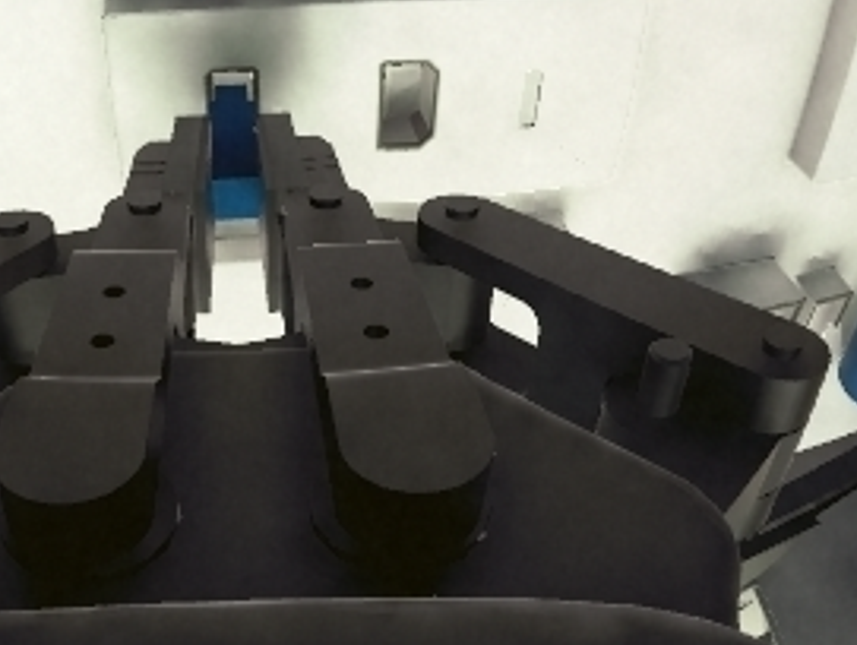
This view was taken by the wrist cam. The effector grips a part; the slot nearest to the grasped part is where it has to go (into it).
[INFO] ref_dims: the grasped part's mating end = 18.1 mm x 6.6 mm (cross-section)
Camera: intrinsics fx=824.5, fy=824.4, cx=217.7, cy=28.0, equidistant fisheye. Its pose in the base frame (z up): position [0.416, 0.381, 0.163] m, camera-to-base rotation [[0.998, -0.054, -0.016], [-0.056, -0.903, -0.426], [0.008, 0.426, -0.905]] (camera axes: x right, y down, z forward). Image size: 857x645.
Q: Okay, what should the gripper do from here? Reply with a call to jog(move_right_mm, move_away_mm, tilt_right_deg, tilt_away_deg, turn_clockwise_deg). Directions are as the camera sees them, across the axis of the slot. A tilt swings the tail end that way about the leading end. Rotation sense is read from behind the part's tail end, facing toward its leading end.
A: jog(0.0, 0.0, 0, -2, 2)
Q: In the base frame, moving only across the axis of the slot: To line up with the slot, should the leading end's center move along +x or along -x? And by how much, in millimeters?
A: 0.0 mm
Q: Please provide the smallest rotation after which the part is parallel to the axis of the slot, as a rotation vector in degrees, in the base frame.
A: [-2, 0, 0]
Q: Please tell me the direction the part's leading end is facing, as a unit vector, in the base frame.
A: [0.00, 0.03, -1.00]
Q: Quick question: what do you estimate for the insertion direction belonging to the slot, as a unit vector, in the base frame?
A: [0.00, 0.00, -1.00]
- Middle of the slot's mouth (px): [234, 114]
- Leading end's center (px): [234, 120]
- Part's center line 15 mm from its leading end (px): [236, 163]
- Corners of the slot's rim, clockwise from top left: [211, 73], [253, 71], [256, 154], [216, 156]
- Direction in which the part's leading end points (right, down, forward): [-0.01, -0.45, 0.89]
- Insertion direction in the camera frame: [-0.01, -0.43, 0.90]
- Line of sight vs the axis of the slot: 31 degrees
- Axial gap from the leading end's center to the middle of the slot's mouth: 2.4 mm
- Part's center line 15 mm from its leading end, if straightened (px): [236, 161]
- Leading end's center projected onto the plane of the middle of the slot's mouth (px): [234, 114]
